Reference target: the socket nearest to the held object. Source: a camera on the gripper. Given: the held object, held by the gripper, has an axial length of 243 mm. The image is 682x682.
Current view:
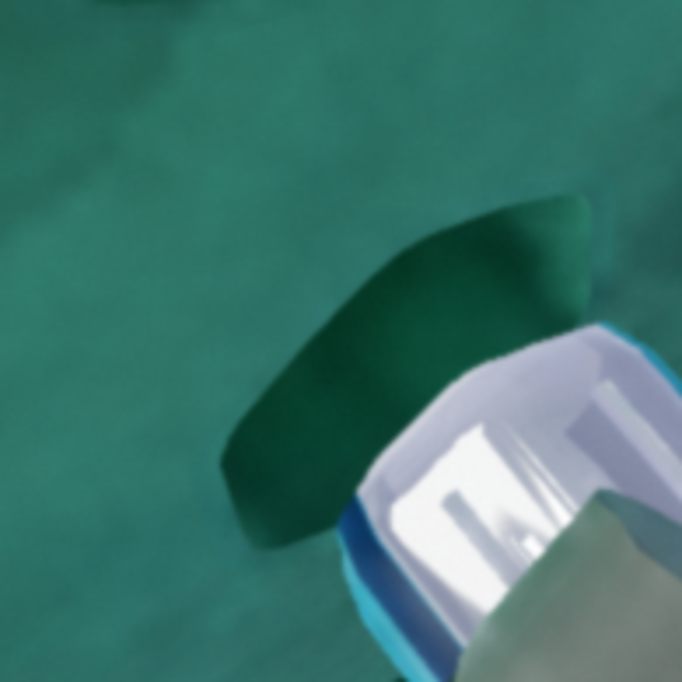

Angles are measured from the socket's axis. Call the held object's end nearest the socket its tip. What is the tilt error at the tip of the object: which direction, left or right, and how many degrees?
Right, 2°

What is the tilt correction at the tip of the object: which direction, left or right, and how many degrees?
Left, 2°

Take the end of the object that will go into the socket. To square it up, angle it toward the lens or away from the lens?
Away from the lens

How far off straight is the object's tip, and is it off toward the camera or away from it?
3°, toward the camera

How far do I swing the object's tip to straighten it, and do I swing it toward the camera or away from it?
3°, away from the camera
